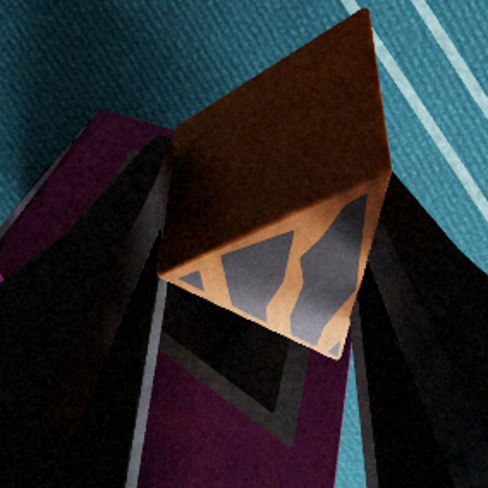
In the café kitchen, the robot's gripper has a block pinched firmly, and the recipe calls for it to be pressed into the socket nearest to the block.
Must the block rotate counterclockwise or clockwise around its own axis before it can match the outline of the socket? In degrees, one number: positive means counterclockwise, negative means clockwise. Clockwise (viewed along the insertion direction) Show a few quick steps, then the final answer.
Across its leading end, its midline runs from [252, 323] to [256, 176]
Matched to the socket, that would run from [232, 308] to [273, 189]
So it's rolled about 20° counterclockwise
Answer: -20
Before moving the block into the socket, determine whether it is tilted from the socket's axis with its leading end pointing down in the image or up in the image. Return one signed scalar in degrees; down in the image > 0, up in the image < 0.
-10
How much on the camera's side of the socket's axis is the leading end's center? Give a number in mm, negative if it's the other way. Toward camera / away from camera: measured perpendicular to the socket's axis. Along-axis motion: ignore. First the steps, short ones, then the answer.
Leading end at [254, 243], socket at [205, 284]
Gap along the axis ≈ 19.9 mm
Pushed straight in, it lands at [191, 291]
Its miss has a component of 15.9 px closer to the camera
Scale that way ≈ 3.88 px/mm
Offset = 15.9 / 3.88 = 4.1 mm
Answer: 4.1
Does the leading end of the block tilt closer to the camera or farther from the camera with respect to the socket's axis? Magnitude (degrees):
closer, 2°
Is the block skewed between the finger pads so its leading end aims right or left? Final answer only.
left
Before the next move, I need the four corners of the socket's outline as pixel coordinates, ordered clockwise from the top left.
[146, 171], [300, 291], [273, 414], [87, 274]
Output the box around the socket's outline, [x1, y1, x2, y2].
[87, 171, 300, 414]
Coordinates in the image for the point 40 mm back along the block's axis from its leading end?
[457, 155]
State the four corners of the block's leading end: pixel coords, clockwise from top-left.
[173, 125], [327, 219], [335, 361], [153, 276]
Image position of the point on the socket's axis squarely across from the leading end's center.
[268, 236]
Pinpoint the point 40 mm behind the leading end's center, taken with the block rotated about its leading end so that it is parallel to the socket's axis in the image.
[424, 113]
